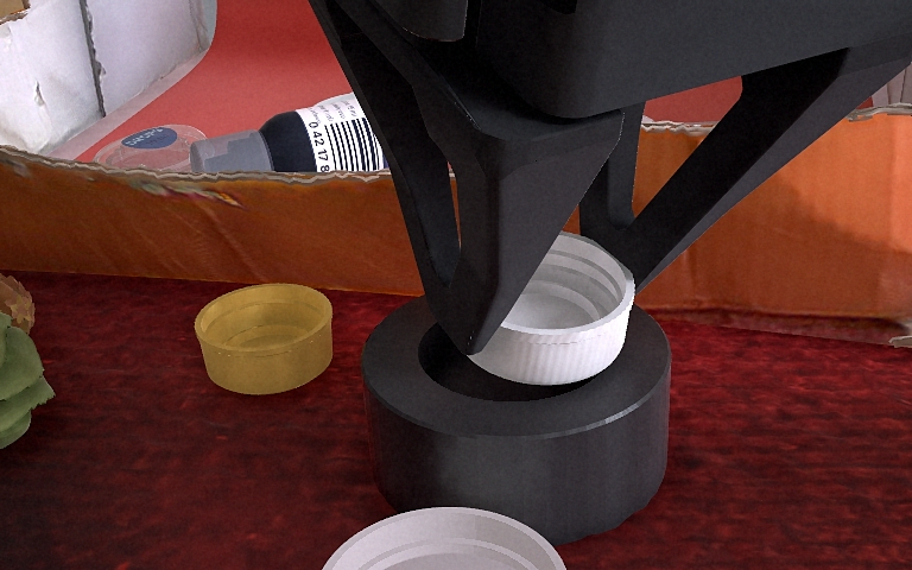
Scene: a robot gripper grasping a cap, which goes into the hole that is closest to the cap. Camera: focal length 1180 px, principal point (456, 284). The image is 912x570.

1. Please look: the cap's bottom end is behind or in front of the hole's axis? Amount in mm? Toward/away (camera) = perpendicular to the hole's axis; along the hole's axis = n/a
in front, 0.3 mm

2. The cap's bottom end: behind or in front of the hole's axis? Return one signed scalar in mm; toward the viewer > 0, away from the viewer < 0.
0.3

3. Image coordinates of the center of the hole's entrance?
(514, 347)

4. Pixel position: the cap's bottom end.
(538, 334)

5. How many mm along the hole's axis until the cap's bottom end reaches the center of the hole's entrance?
3.0 mm

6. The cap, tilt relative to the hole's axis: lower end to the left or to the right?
left

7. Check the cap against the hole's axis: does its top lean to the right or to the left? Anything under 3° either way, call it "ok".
right

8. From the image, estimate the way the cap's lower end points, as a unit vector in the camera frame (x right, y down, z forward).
[-0.03, 0.81, 0.58]

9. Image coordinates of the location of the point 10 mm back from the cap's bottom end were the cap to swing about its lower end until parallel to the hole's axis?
(537, 290)

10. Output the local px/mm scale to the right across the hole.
5.0

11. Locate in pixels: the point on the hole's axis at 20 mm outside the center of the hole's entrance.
(511, 257)

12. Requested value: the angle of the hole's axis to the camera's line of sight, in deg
59°

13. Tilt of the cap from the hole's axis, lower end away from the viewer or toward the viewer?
away

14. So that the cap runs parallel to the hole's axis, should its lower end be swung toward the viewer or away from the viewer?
toward

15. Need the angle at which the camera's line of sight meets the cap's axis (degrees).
52°

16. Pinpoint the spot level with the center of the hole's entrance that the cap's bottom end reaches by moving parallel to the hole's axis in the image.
(538, 347)

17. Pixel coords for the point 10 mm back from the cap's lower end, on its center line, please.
(541, 293)

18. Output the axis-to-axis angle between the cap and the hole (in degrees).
9°
